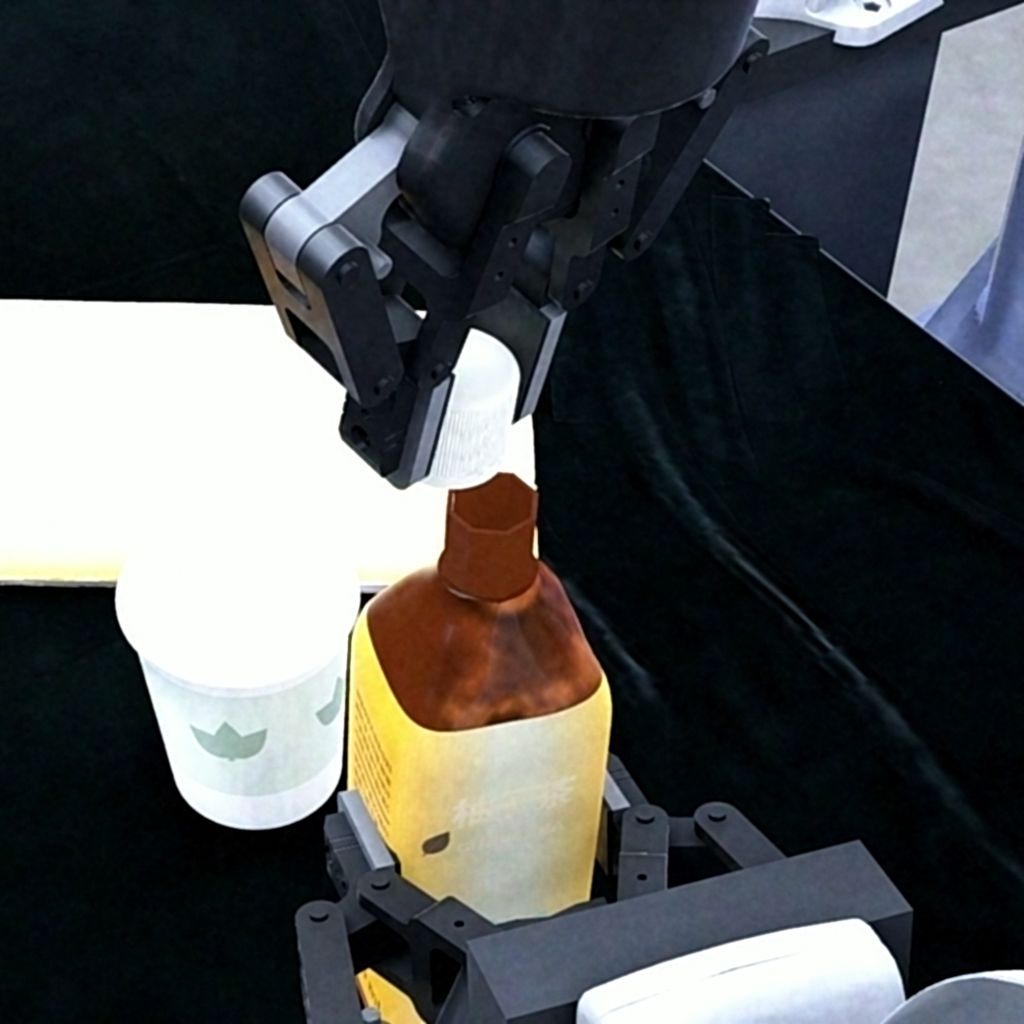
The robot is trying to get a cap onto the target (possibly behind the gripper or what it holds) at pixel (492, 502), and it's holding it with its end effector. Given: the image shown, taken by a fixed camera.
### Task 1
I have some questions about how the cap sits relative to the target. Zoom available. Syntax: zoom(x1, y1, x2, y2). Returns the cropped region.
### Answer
zoom(320, 360, 610, 650)
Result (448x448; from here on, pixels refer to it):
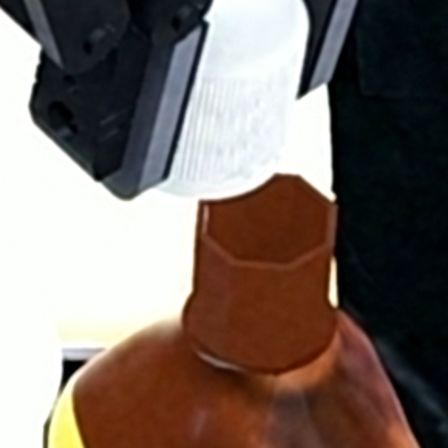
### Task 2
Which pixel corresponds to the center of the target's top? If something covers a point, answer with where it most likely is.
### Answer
(266, 219)
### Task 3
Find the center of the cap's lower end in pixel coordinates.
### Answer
(191, 132)
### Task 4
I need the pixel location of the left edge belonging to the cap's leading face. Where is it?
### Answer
(95, 121)
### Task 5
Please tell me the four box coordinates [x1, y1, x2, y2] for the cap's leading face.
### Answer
[96, 66, 286, 200]
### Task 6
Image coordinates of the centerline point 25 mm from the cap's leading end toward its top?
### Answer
(211, 9)
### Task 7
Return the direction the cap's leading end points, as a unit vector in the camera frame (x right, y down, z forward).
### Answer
[-0.14, 0.70, 0.70]
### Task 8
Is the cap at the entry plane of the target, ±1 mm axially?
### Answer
no
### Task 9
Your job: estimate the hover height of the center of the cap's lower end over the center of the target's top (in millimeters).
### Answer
20.3 mm
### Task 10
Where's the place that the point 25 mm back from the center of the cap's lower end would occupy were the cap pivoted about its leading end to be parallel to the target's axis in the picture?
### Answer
(197, 7)
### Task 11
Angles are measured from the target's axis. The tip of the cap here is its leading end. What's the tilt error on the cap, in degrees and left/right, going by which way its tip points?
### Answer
5° left
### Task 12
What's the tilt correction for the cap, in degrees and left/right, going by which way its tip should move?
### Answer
5° right
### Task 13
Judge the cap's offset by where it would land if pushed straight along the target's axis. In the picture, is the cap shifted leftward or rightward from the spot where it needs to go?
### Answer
It's shifted leftward.
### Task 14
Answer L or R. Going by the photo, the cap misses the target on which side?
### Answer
L
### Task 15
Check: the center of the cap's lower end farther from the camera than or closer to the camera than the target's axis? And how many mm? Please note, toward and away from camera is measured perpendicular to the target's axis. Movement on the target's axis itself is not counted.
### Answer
closer, 3.0 mm
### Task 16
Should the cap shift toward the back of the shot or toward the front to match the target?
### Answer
Toward the back
